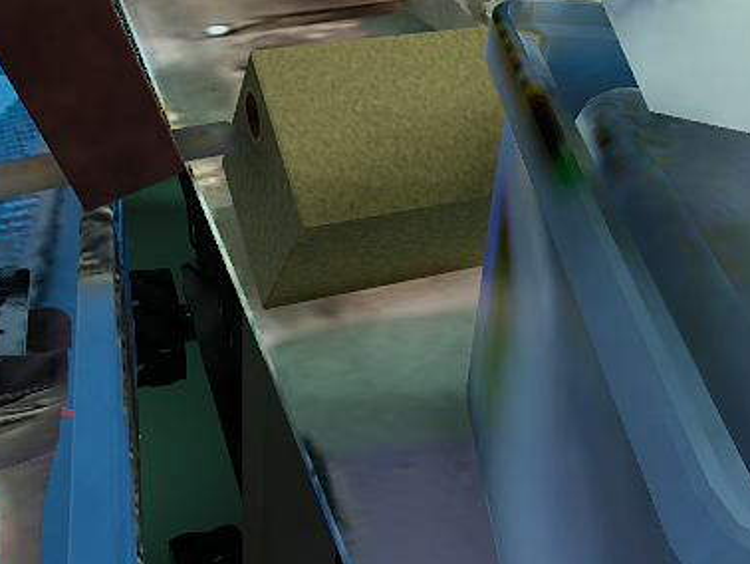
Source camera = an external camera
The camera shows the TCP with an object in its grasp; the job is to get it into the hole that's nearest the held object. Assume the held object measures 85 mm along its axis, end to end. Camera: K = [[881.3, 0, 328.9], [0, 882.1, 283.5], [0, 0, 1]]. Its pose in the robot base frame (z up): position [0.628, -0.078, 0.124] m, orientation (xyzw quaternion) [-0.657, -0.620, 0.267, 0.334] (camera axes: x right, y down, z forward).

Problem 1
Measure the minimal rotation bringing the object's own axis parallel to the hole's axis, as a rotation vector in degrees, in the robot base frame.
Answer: [-5, -1, 1]
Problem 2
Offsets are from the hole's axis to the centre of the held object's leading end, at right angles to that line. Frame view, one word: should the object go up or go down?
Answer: up
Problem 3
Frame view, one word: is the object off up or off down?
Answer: down
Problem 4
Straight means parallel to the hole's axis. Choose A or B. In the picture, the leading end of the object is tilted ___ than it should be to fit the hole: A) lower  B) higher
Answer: B
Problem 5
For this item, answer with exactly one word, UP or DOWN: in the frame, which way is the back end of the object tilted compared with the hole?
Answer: DOWN
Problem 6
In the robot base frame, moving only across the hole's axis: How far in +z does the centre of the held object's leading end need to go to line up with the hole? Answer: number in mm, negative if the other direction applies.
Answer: 3.6
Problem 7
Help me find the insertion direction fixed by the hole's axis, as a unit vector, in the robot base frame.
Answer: [-0.28, 0.96, 0.00]
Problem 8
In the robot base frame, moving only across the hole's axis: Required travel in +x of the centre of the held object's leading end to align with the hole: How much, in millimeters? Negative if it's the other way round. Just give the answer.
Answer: -0.2
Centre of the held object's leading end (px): [235, 135]
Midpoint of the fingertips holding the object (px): [125, 158]
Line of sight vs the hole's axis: 74.7°
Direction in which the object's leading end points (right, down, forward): [0.94, -0.24, 0.25]
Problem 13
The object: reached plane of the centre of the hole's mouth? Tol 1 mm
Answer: No
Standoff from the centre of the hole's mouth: 3.4 mm
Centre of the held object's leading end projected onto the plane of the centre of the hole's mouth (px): [253, 132]
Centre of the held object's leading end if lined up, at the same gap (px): [235, 117]
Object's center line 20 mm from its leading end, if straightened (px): [130, 149]
